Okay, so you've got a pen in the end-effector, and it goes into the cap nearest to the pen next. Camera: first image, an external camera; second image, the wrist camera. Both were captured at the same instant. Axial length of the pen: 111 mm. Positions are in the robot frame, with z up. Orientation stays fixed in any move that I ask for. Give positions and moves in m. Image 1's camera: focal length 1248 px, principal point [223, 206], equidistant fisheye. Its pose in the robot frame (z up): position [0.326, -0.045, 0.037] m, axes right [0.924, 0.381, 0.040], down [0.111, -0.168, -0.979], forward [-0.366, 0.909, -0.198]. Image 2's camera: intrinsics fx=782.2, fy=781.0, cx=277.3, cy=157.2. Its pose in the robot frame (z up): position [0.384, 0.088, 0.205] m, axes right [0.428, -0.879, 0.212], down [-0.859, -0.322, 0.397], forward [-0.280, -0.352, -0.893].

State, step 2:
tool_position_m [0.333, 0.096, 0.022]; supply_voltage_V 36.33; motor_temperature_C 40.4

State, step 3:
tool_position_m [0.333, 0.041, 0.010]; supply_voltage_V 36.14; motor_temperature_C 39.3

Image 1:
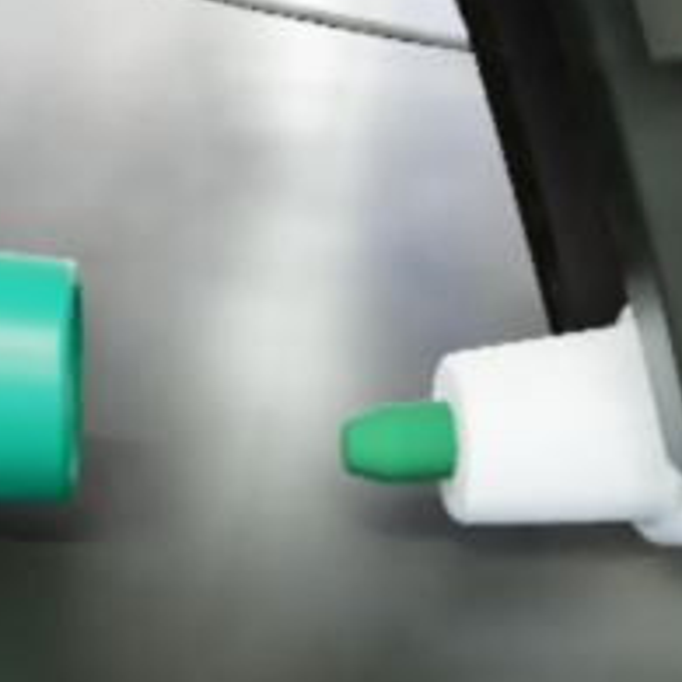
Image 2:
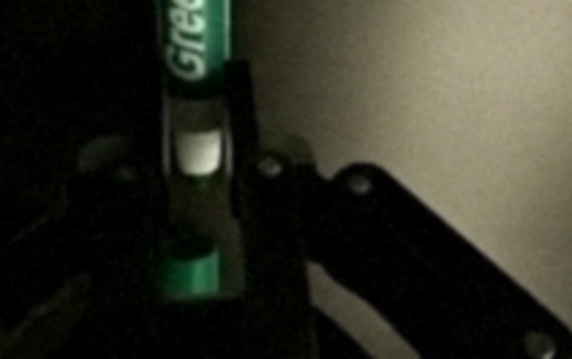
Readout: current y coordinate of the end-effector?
0.041 m

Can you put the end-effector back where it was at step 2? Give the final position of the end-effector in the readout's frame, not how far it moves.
[0.333, 0.096, 0.022]
